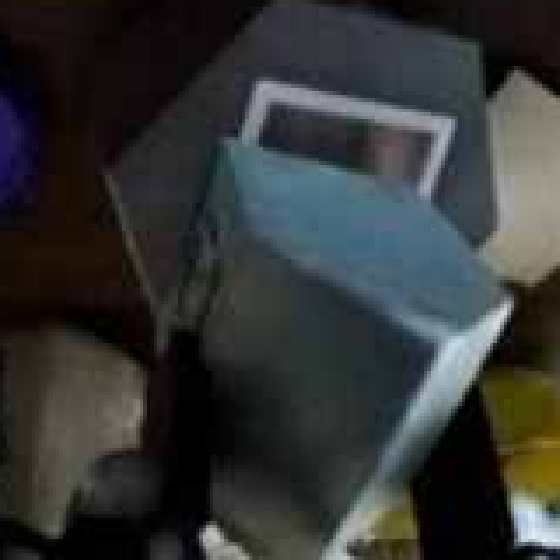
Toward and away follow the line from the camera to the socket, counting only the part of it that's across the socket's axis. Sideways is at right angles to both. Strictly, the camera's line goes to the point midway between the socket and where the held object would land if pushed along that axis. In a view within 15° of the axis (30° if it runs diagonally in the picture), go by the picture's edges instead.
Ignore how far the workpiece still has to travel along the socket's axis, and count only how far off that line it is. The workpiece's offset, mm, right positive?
-16 mm

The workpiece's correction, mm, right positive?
16 mm

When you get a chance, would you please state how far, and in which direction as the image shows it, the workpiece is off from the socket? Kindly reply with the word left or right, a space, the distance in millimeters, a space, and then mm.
left 16 mm

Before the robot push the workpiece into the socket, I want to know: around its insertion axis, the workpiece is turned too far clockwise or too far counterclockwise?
Too far clockwise

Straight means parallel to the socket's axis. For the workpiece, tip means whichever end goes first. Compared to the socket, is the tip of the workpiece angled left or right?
Right.

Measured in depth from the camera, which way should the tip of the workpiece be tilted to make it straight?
Toward the camera

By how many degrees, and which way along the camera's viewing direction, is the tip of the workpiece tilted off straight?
8° away from the camera

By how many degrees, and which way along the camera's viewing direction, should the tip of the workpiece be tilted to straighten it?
8° toward the camera
